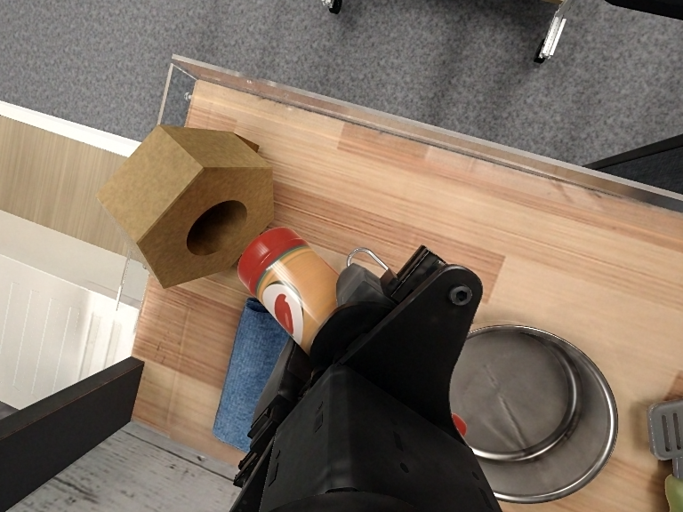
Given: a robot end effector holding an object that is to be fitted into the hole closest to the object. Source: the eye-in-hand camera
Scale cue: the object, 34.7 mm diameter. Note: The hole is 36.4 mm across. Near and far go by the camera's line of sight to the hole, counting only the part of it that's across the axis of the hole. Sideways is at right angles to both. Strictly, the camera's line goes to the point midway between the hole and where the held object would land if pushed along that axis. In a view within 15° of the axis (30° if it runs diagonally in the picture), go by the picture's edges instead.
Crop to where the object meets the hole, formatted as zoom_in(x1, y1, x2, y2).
zoom_in(130, 120, 360, 350)
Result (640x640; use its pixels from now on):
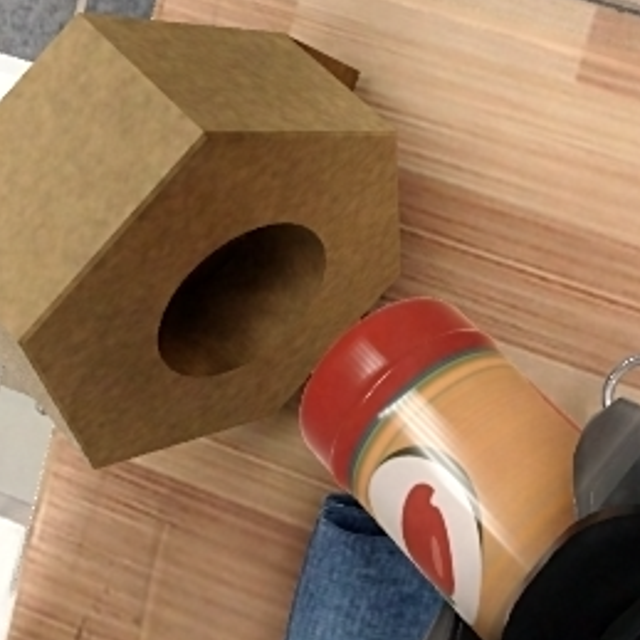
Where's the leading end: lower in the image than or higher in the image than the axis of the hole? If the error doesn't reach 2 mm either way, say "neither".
Higher
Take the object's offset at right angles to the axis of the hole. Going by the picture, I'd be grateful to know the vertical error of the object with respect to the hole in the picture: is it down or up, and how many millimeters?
Up, 7.9 mm
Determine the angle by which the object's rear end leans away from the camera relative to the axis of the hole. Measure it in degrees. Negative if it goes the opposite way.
-5
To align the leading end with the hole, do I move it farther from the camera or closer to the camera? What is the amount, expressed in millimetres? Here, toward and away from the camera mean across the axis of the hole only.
9.5 mm farther
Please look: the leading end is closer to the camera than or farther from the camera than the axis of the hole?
Closer
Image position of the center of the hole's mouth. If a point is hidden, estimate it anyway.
[246, 302]
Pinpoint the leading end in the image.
[375, 367]
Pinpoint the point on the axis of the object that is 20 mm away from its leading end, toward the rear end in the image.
[450, 443]
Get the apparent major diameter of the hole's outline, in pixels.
198
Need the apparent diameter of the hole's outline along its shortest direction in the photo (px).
111
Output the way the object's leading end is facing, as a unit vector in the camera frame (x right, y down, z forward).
[-0.69, -0.62, 0.38]
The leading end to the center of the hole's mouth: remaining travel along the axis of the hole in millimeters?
32.7 mm
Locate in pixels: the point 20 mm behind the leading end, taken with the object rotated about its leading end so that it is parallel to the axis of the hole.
[454, 445]
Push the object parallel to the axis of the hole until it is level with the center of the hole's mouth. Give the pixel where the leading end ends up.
[257, 251]
